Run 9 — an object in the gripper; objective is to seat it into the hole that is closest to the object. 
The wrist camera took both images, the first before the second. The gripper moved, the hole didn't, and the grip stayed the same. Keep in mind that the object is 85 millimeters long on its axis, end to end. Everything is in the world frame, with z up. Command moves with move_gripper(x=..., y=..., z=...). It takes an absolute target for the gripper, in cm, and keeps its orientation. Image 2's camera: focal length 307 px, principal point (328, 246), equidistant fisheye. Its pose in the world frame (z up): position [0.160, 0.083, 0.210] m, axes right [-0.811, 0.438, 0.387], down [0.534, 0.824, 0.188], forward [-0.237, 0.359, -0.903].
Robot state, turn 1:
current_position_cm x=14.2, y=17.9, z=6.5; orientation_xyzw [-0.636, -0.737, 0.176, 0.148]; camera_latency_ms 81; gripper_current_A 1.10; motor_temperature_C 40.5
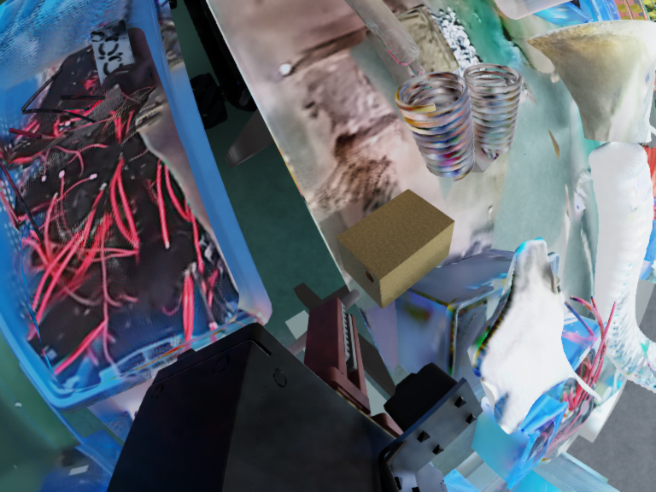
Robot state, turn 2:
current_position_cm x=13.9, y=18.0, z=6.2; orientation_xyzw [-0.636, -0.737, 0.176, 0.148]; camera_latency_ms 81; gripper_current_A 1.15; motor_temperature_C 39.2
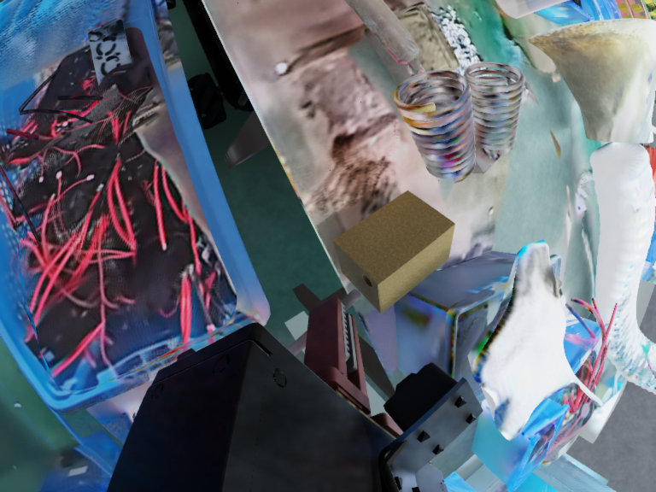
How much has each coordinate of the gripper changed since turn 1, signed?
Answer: x=-0.3, y=0.1, z=-0.3

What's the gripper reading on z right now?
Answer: 6.2
